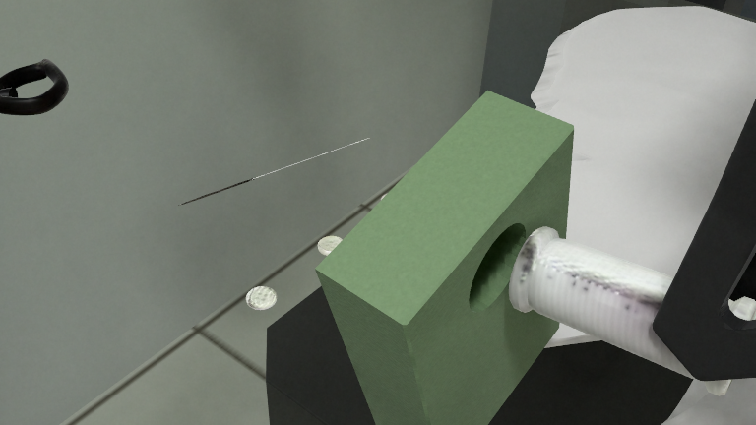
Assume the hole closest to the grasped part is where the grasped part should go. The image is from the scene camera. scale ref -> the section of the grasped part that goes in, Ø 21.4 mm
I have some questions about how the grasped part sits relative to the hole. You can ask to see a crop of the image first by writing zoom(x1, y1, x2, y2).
zoom(400, 50, 730, 380)
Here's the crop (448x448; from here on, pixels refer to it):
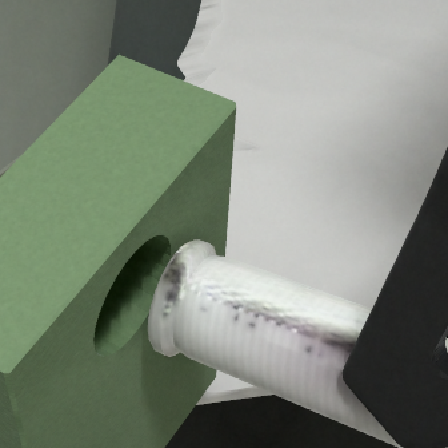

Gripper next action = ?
Tilt the grasped part's back end 7° toward the bottom of the picture, pivoting on its leading end. Shift the grasped part 3.7 mm toward the bottom of the picture and 11.6 mm toward the viewer. Then slide it straight in.

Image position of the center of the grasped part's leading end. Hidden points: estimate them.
(174, 294)

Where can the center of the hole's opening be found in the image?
(133, 296)

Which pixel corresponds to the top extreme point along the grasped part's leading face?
(196, 239)

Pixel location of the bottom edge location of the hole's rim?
(100, 356)

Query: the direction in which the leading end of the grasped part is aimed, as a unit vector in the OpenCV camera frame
[-0.80, -0.30, 0.52]

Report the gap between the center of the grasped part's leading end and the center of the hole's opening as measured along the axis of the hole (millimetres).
2.5 mm

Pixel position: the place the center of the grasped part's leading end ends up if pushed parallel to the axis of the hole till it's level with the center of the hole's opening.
(162, 288)
